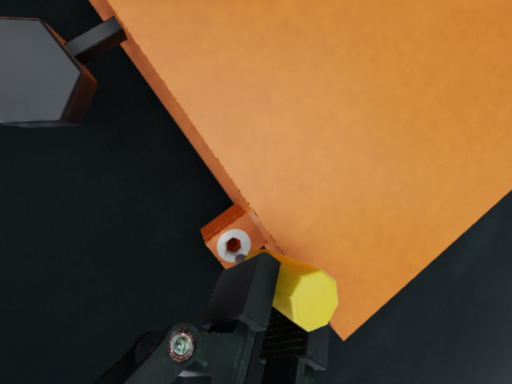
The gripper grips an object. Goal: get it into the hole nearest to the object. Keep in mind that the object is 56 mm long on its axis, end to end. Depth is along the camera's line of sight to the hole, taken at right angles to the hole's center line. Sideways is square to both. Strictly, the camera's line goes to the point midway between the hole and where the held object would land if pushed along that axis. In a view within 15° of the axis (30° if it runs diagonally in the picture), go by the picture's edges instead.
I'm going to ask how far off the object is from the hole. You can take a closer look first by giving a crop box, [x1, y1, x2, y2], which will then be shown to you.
[180, 190, 280, 290]
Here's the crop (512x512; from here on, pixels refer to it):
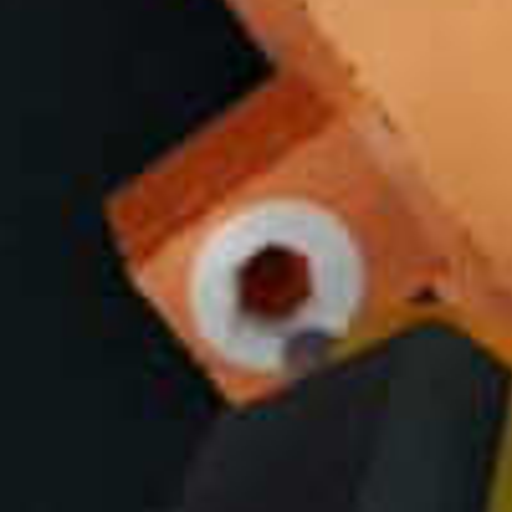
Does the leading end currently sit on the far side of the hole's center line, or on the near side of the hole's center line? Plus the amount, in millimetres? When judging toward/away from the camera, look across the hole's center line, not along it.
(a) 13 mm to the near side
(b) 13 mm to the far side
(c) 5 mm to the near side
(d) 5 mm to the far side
d
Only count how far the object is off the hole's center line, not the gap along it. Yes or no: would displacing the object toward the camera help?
Yes
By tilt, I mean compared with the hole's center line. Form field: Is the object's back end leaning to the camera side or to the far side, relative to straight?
The back end leans 6.4° to the camera side.
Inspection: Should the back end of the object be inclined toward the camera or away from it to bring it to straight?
The back end should be inclined 6.4° away from the camera.
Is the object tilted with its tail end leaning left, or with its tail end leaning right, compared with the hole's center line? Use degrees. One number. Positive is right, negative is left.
11.6
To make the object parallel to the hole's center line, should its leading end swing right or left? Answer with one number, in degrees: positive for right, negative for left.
11.6
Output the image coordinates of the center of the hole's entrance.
(276, 286)
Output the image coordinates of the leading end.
(294, 347)
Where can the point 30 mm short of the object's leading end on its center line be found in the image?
(452, 433)
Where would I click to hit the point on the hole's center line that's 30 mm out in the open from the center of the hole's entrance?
(376, 447)
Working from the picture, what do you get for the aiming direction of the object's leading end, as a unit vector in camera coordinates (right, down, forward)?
[-0.40, 0.04, 0.91]
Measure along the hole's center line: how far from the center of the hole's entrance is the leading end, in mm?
2 mm
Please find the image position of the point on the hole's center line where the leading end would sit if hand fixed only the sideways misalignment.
(281, 294)
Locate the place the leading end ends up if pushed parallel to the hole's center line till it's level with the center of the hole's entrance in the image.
(289, 338)
